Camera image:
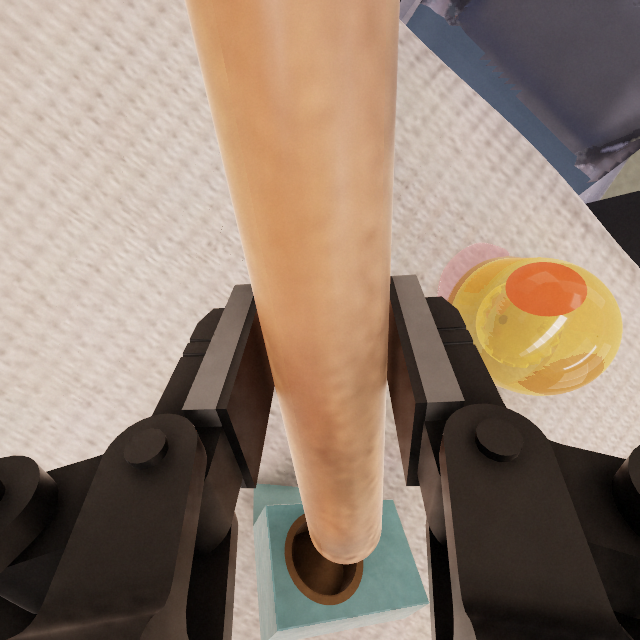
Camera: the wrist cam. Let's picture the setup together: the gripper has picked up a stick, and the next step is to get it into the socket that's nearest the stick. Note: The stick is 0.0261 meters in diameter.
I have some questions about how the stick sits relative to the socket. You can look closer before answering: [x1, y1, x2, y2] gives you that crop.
[220, 280, 580, 640]
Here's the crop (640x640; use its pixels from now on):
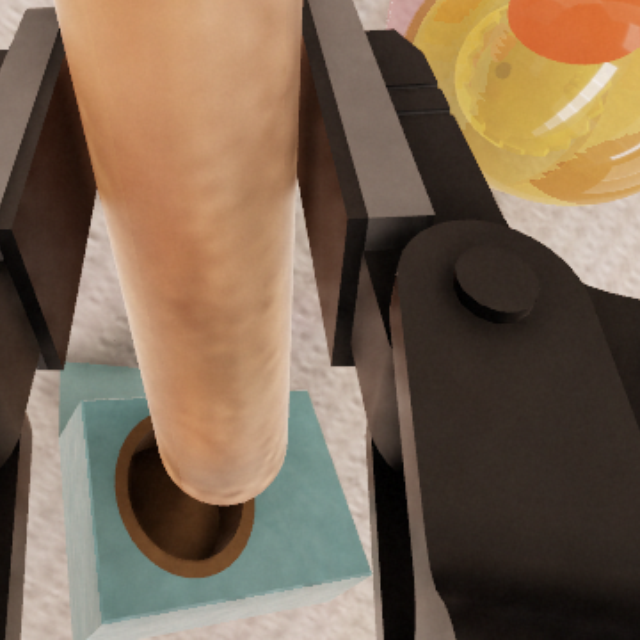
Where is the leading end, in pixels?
(222, 433)
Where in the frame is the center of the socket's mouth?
(186, 486)
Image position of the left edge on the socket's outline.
(127, 476)
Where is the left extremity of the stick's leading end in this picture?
(158, 436)
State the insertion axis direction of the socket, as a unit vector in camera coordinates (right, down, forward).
[-0.35, 0.75, 0.55]
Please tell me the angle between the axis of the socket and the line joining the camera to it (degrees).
29.7 degrees
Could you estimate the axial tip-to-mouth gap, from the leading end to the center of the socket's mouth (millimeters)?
19.7 mm
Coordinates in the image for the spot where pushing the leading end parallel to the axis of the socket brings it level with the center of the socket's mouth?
(187, 473)
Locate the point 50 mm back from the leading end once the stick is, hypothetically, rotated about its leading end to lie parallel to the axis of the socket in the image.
(344, 296)
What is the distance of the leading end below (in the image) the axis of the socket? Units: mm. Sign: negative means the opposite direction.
-2.6
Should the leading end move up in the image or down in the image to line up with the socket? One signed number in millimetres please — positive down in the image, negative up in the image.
2.6
